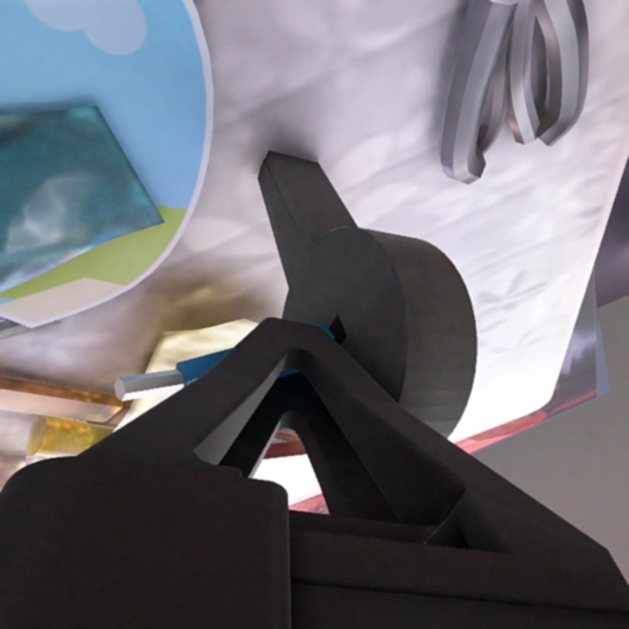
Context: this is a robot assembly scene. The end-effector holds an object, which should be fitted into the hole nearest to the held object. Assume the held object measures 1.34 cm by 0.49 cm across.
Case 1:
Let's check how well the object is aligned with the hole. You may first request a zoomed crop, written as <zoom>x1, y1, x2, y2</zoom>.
<zoom>150, 240, 420, 510</zoom>
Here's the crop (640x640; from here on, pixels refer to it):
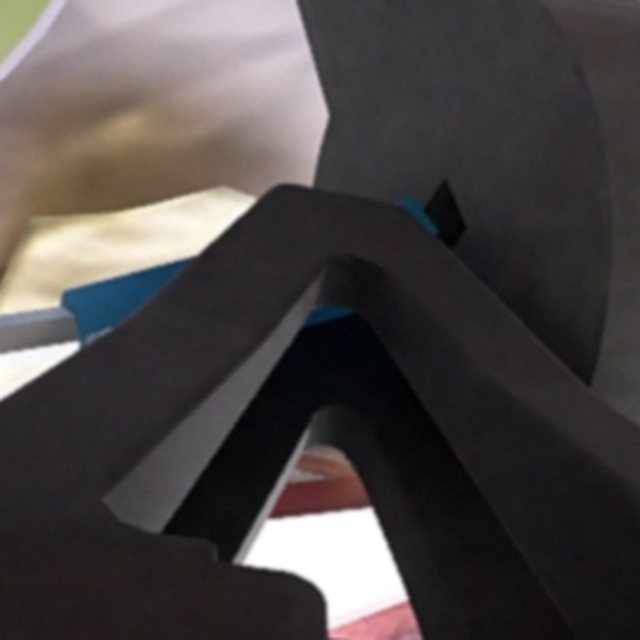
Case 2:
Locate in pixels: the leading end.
[407, 252]
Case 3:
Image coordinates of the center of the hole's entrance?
[424, 247]
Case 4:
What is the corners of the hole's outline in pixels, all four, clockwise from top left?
[445, 175], [467, 227], [404, 316], [386, 265]
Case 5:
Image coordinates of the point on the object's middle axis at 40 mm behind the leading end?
[66, 332]
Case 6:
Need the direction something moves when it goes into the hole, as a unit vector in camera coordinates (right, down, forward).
[0.87, 0.07, 0.49]
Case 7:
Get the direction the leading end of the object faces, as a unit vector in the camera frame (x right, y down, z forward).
[0.74, -0.13, 0.67]
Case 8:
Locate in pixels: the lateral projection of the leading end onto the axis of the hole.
[398, 246]
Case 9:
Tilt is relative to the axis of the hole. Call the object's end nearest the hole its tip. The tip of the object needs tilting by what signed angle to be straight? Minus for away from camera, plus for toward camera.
+13°
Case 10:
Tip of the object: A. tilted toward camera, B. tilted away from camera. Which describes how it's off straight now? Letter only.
B
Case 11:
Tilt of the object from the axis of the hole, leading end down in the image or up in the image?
Up
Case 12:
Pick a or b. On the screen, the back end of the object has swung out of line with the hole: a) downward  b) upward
a
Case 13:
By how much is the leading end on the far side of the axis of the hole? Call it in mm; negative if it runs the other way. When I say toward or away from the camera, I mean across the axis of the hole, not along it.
-1.9
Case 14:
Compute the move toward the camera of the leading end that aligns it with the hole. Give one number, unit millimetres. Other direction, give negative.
-1.9
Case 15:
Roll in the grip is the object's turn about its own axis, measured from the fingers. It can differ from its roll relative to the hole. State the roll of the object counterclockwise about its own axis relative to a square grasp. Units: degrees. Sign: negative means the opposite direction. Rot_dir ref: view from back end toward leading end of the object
-13
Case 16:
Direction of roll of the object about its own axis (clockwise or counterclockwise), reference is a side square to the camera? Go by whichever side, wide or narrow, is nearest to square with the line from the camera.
Counterclockwise
